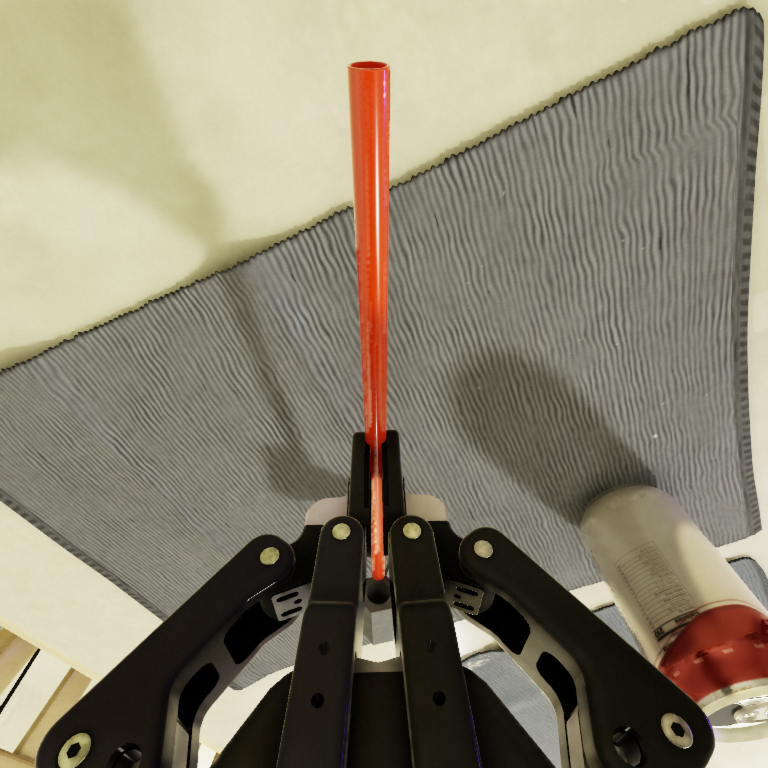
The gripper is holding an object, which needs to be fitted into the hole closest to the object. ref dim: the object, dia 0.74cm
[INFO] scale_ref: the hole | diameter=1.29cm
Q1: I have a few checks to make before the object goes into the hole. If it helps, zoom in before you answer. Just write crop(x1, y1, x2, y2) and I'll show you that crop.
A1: crop(320, 530, 430, 640)
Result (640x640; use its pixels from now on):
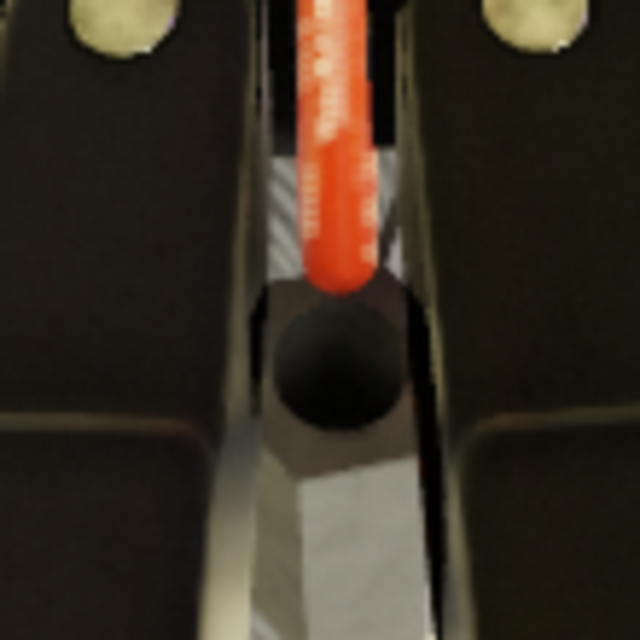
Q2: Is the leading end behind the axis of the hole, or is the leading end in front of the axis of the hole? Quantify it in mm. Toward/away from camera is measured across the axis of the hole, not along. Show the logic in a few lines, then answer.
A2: Leading end at (339, 254), hole at (341, 365)
Gap along the axis ≈ 3.4 mm
Pushed straight in, it lands at (339, 275)
Its miss has a component of 89.6 px away from the viewer
Scale that way ≈ 9.74 px/mm
Offset = 89.6 / 9.74 = 9.2 mm
Final answer: behind, 9.2 mm
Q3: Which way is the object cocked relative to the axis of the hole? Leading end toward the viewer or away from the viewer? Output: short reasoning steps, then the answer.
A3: If it were straight, the object would be seen about 35° from end-on
It's seen about 20° from end-on
Its back end leans 35 - 20 = 15° toward the viewer, so its leading end points away from the viewer
Final answer: away
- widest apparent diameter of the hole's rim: 138 px
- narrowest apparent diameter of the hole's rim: 129 px
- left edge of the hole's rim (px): (271, 368)
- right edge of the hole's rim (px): (410, 362)
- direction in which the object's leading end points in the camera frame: [0.00, 0.70, 0.72]
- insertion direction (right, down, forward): [0.01, 0.86, 0.52]
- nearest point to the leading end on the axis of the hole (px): (340, 343)
